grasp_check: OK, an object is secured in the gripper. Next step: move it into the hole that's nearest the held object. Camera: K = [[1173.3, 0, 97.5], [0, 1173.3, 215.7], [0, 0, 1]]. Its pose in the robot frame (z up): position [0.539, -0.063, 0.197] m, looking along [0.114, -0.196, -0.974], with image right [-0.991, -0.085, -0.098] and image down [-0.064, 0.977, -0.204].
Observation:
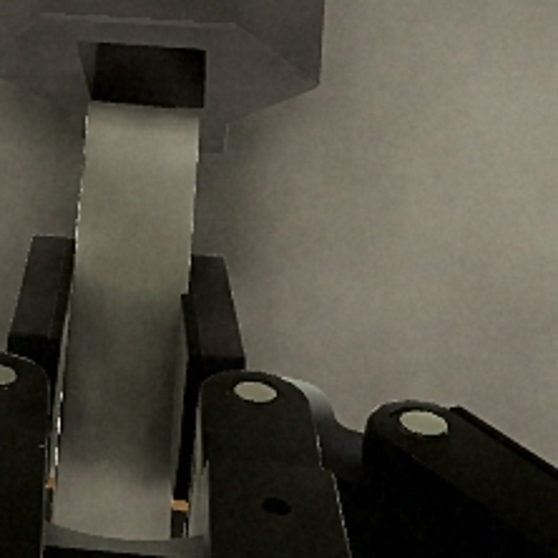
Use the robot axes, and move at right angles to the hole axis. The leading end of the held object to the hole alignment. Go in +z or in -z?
+z
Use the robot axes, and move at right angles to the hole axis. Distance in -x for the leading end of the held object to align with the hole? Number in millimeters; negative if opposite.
1.2
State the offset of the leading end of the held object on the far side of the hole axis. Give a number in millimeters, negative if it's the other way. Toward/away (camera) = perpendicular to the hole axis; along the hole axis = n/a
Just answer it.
13.1
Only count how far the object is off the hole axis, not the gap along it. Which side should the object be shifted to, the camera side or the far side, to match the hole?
The camera side, 13.1 mm.
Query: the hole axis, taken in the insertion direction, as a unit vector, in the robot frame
[-0.01, -1.00, 0.00]
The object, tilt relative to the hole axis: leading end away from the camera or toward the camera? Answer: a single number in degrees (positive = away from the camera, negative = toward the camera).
-1
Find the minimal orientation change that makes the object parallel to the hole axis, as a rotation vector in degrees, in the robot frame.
[1, 0, 0]
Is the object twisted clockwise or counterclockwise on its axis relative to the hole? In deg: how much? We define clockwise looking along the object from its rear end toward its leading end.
6 degrees clockwise
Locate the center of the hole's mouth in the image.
(144, 77)
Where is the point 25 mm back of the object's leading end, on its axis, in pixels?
(126, 285)
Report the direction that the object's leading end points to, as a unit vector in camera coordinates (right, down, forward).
[0.09, -0.98, 0.18]
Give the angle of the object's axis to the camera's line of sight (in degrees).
75
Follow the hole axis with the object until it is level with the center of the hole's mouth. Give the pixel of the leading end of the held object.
(141, 104)
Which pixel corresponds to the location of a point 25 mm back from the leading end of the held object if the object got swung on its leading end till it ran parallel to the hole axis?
(125, 284)
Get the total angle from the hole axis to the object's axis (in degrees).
1
